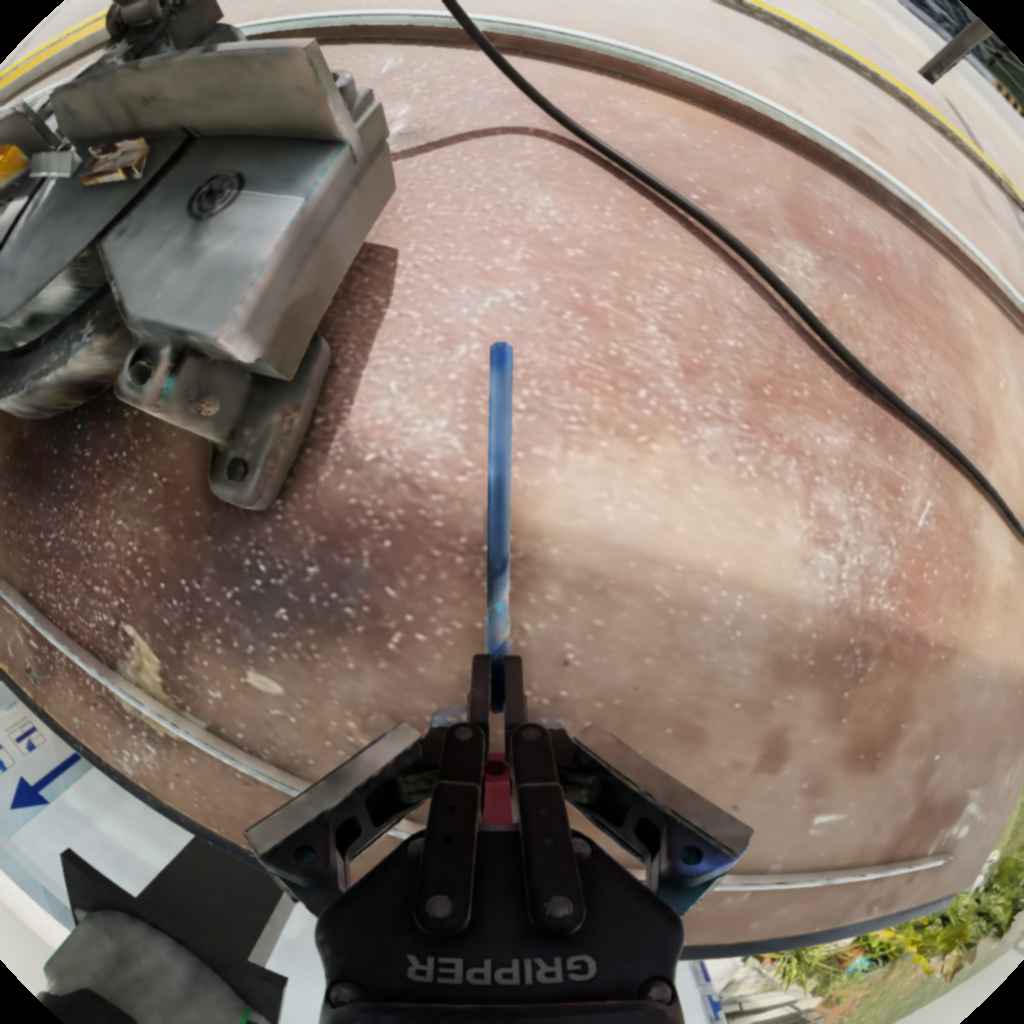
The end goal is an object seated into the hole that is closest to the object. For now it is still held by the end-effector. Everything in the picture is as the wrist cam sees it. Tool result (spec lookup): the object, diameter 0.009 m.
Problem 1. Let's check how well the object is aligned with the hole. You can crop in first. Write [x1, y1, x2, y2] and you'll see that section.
[380, 630, 580, 830]
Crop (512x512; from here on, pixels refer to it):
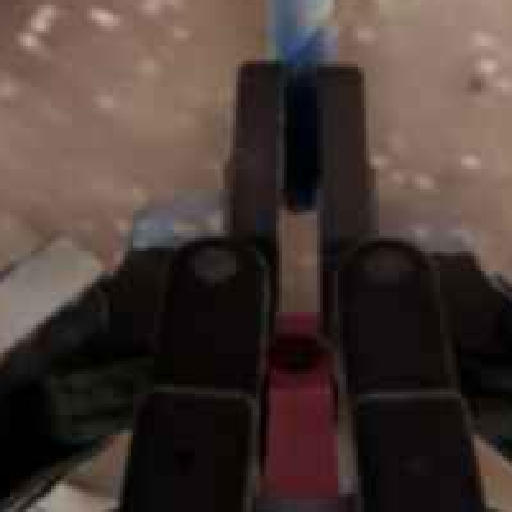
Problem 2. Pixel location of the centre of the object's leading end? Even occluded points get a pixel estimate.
(300, 208)
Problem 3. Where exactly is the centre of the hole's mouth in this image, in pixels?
(294, 353)
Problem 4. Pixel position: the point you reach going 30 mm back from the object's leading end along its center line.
(301, 38)
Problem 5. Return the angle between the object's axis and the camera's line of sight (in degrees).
56°
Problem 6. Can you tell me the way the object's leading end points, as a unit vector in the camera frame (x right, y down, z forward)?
[-0.02, 0.99, 0.16]
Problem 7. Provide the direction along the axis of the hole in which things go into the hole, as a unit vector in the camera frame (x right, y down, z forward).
[-0.03, 0.98, 0.18]
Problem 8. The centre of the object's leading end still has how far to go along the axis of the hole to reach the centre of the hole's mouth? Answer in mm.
33 mm
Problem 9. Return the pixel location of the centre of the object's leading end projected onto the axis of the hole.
(295, 201)
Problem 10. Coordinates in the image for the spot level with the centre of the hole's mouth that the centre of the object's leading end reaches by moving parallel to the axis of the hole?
(297, 360)
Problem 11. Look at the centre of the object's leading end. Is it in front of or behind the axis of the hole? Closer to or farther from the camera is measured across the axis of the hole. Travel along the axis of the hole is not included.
In front
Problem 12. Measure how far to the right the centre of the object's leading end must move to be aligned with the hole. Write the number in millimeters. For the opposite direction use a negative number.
-1
